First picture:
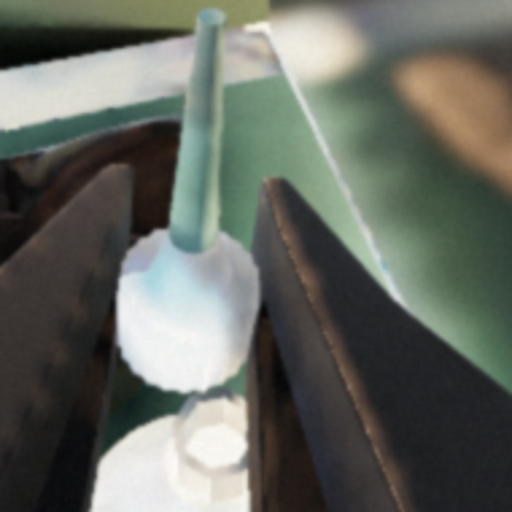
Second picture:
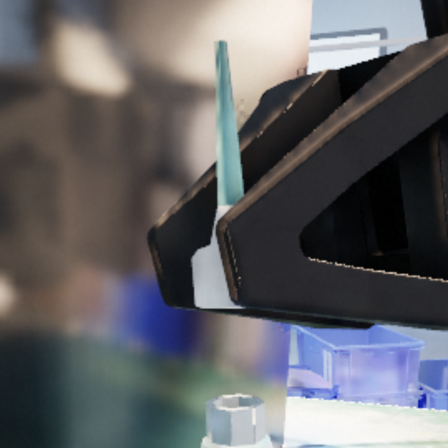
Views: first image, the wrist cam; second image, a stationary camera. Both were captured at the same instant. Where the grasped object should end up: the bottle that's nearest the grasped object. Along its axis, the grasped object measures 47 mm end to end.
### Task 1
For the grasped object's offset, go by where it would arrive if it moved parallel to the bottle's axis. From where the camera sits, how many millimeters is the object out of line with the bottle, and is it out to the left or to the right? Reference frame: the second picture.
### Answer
1.1 mm, to the right
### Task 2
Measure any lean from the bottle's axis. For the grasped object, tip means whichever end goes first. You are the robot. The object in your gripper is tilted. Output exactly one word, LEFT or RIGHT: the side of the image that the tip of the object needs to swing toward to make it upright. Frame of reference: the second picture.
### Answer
LEFT
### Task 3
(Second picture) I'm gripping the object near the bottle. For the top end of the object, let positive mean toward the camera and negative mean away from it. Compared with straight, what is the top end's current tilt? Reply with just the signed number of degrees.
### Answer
-3
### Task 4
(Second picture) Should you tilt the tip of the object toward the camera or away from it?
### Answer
away
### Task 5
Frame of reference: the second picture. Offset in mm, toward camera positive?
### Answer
4.6 mm
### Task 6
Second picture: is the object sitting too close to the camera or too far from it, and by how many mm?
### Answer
too close to the camera, 4.6 mm
